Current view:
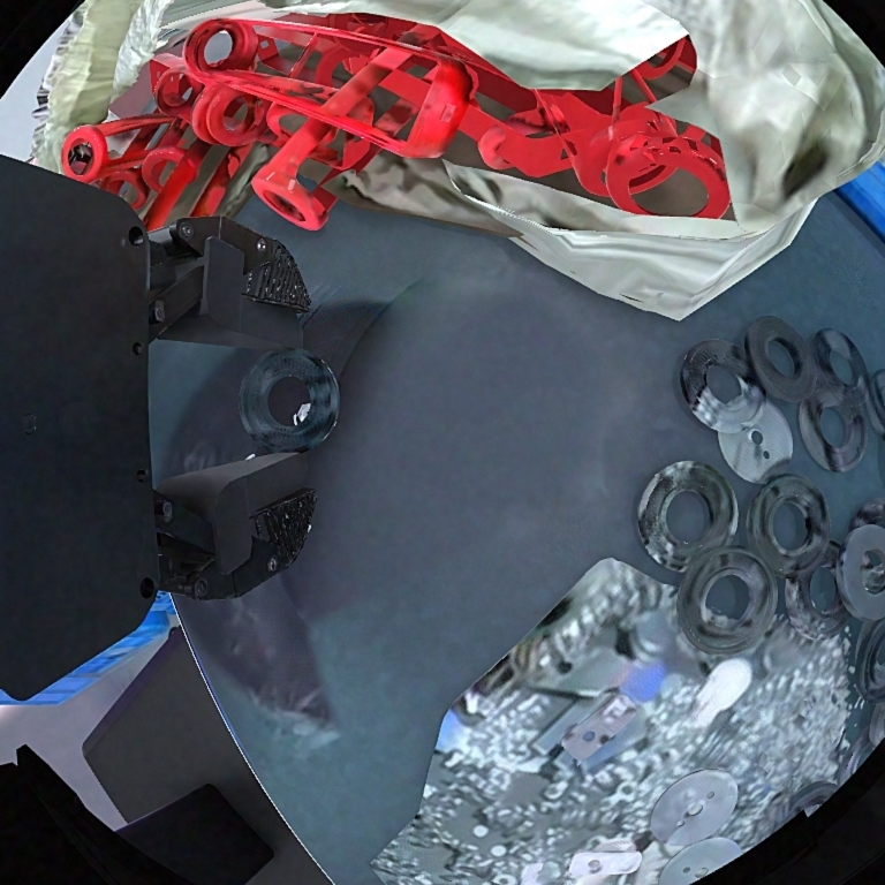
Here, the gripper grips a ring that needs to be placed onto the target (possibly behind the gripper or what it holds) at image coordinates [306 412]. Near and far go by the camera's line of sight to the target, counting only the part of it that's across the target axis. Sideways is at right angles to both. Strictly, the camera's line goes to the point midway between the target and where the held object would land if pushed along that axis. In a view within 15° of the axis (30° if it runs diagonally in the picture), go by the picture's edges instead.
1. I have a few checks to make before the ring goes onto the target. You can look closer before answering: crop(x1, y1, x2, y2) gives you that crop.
crop(210, 300, 380, 470)
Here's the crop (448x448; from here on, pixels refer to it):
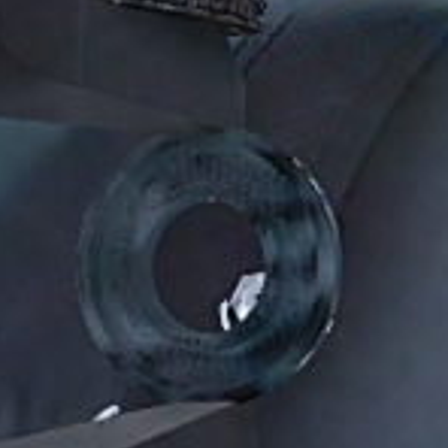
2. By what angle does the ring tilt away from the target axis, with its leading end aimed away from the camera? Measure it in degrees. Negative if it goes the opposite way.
19
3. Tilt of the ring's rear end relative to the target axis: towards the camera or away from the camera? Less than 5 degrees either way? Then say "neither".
towards
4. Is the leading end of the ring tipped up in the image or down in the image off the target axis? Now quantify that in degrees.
up, 12 degrees
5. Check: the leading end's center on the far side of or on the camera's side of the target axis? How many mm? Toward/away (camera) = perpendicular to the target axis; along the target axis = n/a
far side, 3 mm
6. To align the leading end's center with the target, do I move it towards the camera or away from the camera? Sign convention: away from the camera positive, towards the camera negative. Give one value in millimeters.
-3
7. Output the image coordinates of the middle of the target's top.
[253, 295]
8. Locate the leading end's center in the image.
[212, 267]
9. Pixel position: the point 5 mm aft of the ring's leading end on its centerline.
[201, 267]
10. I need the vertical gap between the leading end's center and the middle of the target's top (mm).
11 mm
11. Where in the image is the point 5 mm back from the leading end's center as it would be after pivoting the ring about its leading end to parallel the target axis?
[198, 256]
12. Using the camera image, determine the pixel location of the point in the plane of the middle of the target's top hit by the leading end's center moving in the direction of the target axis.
[240, 288]
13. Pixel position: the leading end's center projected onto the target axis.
[226, 274]
